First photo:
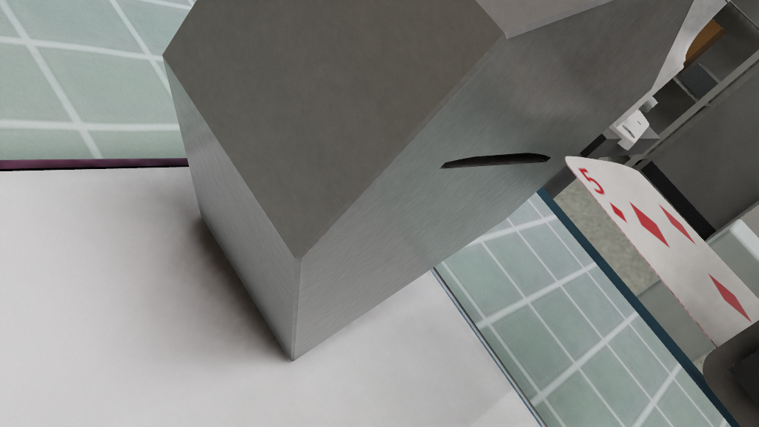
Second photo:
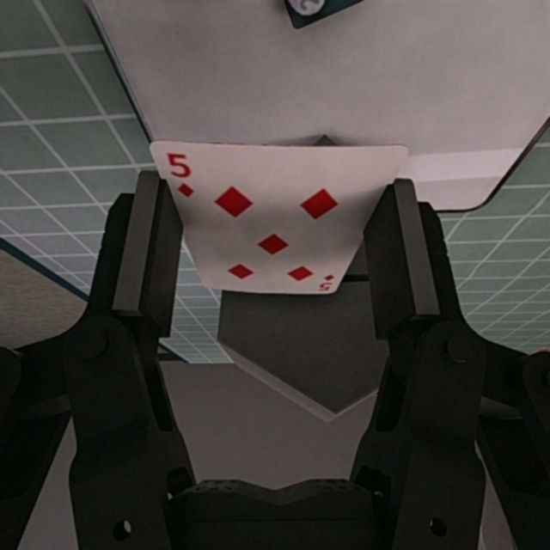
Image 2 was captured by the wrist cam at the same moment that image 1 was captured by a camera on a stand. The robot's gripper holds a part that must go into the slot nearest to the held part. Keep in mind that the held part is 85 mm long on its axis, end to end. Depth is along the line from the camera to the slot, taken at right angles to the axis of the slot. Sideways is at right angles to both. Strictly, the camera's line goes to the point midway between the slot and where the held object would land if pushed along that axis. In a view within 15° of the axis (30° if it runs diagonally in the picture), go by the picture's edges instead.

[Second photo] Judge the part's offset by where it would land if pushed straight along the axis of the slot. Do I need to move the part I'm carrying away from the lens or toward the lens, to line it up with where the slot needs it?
I need to move it away from the lens.
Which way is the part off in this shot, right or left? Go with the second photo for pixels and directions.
It's off to the left.
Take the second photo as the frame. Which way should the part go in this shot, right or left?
It should go right.
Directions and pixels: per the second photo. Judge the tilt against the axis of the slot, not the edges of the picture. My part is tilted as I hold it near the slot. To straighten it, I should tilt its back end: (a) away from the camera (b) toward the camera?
a
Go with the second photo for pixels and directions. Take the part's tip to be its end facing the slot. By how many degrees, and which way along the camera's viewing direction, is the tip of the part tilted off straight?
2° away from the camera
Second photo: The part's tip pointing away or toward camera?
away
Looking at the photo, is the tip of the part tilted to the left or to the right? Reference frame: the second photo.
To the left.
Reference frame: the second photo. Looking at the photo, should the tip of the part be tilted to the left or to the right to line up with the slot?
To the right.
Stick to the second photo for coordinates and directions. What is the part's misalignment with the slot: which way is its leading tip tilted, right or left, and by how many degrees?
Left, 7 degrees
